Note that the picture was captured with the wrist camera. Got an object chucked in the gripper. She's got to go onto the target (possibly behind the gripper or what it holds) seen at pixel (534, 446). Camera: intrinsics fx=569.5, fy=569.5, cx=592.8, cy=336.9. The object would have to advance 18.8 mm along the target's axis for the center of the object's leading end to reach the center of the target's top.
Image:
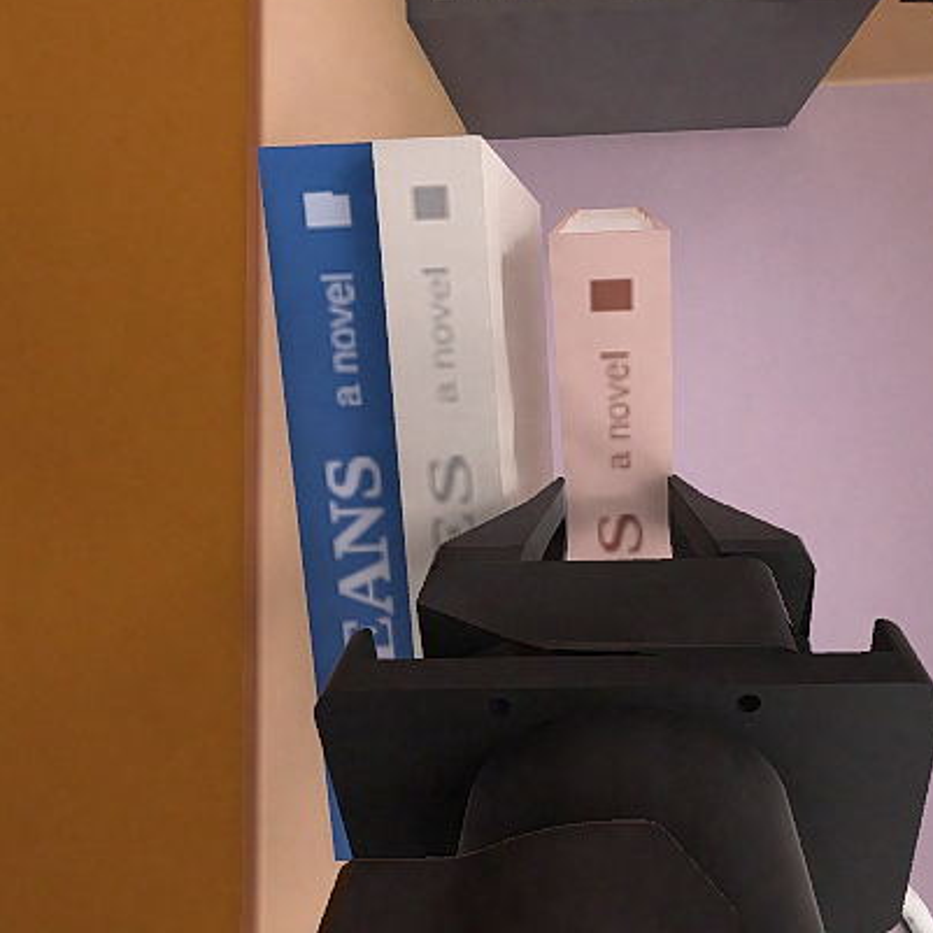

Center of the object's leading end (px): (579,463)
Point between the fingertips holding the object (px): (617,492)
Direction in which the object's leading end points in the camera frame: [-1.00, 0.04, 0.03]
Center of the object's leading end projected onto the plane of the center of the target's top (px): (540,464)

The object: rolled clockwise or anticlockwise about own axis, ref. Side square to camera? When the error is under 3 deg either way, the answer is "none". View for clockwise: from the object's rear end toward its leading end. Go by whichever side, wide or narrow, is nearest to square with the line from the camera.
Anticlockwise

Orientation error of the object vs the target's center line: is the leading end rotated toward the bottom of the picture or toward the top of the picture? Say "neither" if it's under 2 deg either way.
neither

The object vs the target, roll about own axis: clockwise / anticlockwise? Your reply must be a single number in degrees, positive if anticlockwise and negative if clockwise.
9

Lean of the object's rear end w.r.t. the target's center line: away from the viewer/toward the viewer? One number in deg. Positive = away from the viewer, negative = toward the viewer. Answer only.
-1
